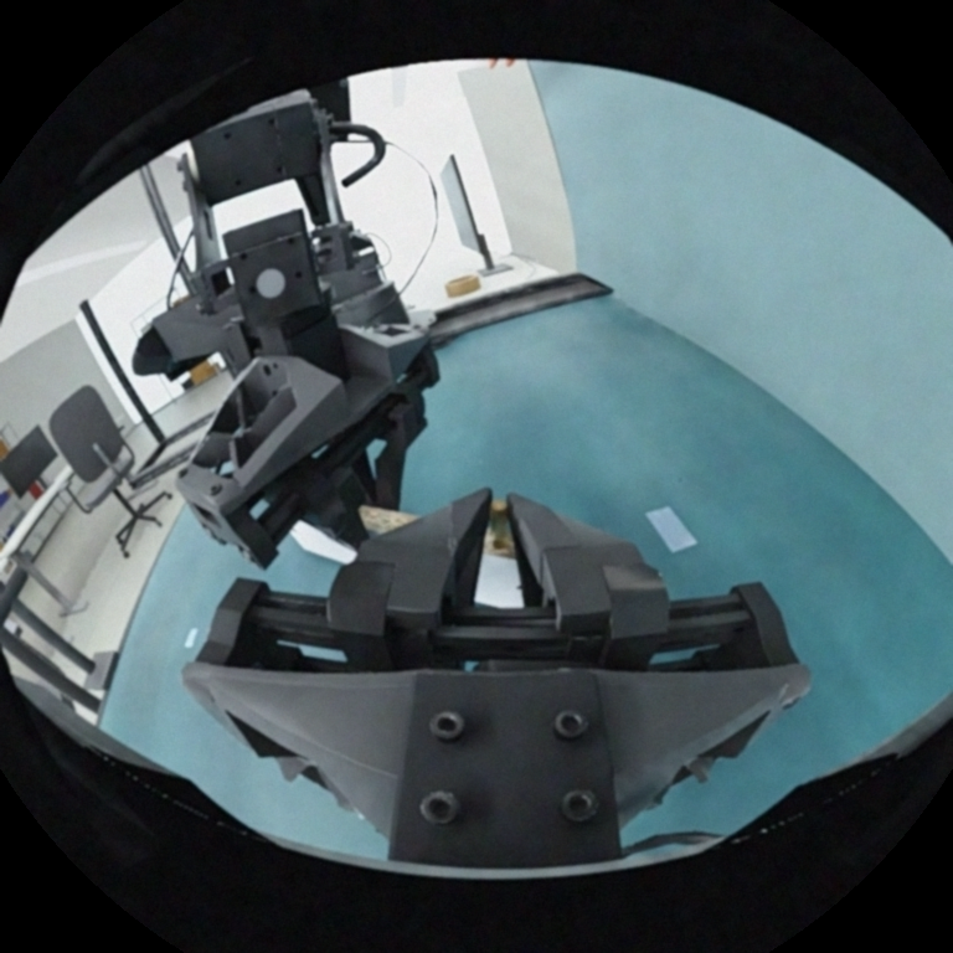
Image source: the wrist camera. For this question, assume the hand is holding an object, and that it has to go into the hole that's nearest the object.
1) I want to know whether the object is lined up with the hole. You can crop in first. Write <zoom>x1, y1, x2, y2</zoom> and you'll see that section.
<zoom>400, 450, 530, 580</zoom>
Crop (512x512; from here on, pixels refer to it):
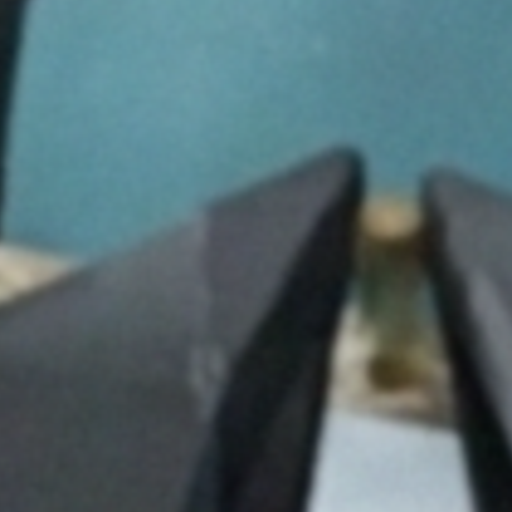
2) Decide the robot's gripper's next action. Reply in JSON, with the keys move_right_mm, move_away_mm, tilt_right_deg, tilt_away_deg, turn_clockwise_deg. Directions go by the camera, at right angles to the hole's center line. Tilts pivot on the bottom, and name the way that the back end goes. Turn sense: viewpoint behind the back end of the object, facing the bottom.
{"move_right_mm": -0.4, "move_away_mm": -1.8, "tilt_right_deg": -11, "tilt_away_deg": 14, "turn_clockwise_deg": 0}
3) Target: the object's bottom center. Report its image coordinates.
(387, 334)
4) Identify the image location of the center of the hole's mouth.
(396, 368)
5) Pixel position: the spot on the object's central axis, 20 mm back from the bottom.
(391, 238)
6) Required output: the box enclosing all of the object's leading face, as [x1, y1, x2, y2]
[357, 308, 418, 361]
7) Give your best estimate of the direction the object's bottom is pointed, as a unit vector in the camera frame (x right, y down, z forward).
[0.03, 0.63, 0.78]
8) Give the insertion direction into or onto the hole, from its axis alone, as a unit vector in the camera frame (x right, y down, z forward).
[0.27, 0.74, 0.62]
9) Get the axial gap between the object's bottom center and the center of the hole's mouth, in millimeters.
4.2 mm
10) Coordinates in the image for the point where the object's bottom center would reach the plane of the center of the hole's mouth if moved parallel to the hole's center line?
(396, 357)
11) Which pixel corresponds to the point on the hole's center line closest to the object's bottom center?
(388, 346)
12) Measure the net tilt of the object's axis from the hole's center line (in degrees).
17.7 degrees
